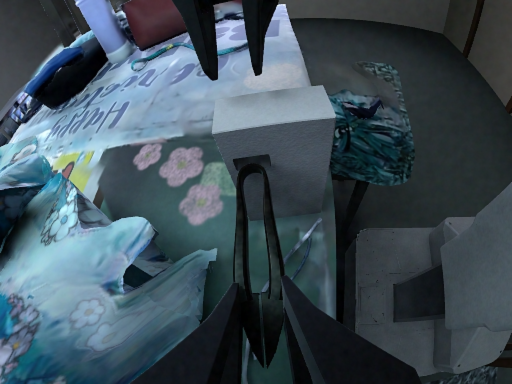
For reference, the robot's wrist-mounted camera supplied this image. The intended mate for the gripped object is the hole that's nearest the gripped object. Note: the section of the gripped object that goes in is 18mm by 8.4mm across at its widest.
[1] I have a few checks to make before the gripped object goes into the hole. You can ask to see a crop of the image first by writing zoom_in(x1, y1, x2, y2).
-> zoom_in(160, 120, 340, 300)
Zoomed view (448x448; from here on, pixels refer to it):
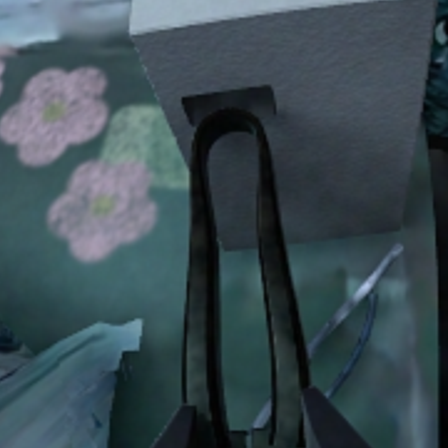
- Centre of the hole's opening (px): (229, 106)
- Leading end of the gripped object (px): (229, 117)
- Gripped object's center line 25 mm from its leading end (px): (236, 215)
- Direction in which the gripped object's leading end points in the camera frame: [-0.06, -0.87, 0.48]
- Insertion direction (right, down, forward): [-0.05, -0.85, 0.52]
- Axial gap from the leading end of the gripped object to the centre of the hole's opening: 3 mm
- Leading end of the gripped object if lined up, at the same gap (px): (230, 116)
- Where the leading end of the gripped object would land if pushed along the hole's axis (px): (228, 106)
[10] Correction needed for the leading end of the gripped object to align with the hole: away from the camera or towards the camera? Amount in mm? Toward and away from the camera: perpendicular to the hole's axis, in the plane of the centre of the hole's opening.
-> 0 mm
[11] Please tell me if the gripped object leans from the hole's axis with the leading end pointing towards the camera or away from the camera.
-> Towards
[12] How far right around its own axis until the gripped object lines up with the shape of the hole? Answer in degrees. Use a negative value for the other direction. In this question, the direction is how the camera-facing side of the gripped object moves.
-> 4
